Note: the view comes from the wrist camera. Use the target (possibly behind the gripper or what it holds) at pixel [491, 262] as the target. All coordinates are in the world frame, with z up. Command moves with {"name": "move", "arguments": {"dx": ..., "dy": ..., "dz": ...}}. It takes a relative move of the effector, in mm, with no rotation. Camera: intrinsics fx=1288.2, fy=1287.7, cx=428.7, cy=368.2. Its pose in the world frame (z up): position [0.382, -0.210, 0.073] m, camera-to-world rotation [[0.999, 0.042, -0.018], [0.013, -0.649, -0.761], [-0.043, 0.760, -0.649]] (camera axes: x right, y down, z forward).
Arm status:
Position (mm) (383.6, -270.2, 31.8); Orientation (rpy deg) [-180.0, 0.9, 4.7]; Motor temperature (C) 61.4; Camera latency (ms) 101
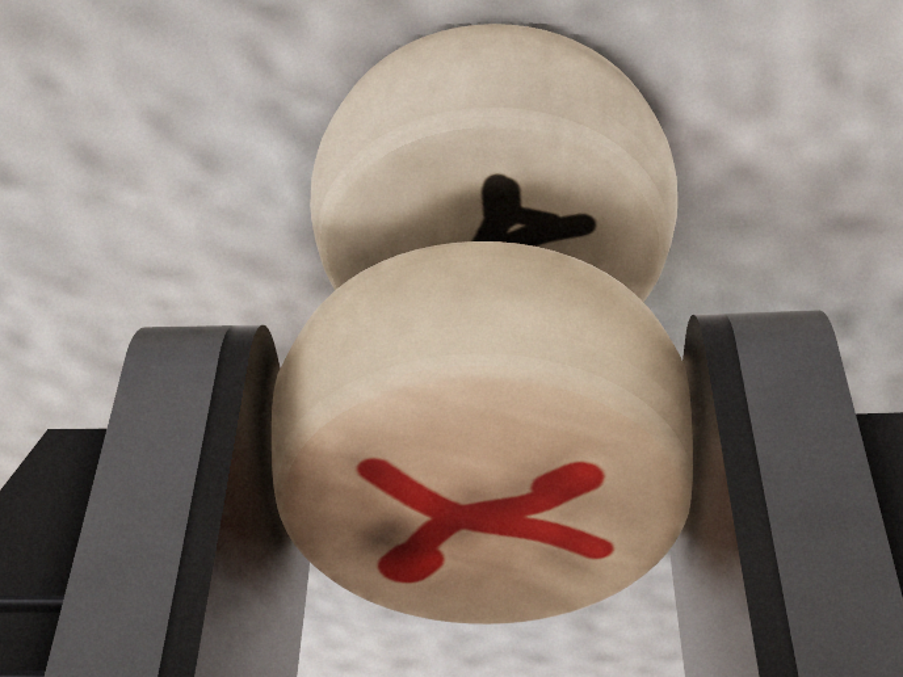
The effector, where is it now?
(383.6, -270.2, 31.8)
